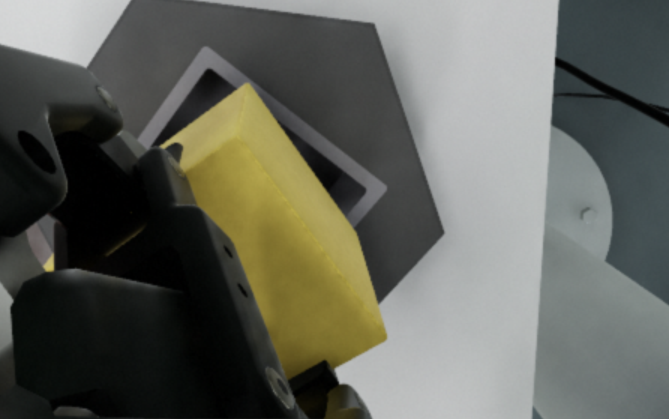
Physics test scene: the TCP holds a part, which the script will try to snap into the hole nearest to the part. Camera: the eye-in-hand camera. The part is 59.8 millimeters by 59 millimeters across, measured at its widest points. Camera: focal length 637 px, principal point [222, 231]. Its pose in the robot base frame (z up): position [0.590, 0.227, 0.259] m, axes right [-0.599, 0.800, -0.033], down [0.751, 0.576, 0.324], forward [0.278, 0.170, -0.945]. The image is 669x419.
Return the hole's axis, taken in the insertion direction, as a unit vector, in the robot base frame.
[0.00, 0.00, -1.00]
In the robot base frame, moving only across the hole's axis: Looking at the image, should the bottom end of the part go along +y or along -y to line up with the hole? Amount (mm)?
+y, 1 mm
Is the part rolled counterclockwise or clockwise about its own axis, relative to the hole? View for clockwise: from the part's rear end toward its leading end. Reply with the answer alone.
Clockwise
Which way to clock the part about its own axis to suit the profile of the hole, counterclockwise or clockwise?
Counterclockwise
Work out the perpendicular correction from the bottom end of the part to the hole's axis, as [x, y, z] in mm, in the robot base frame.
[0.3, 0.6, 0.0]
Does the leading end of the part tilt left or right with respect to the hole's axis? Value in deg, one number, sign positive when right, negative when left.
2
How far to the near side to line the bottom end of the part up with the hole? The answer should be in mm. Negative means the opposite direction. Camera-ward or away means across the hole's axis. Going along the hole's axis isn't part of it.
-1
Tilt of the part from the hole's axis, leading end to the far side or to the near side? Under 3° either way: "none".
Near side
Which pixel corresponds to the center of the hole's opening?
[229, 207]
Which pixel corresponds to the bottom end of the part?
[228, 212]
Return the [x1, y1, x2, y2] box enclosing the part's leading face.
[98, 80, 358, 323]
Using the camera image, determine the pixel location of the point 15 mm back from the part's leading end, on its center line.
[224, 230]
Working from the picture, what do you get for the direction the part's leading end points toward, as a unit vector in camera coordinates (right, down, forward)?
[0.07, -0.39, 0.92]
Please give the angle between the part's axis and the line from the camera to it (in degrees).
22°
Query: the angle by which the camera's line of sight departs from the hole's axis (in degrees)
17°
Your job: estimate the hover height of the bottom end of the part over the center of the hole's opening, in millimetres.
8 mm
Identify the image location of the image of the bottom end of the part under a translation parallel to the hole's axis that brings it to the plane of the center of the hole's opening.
[228, 205]
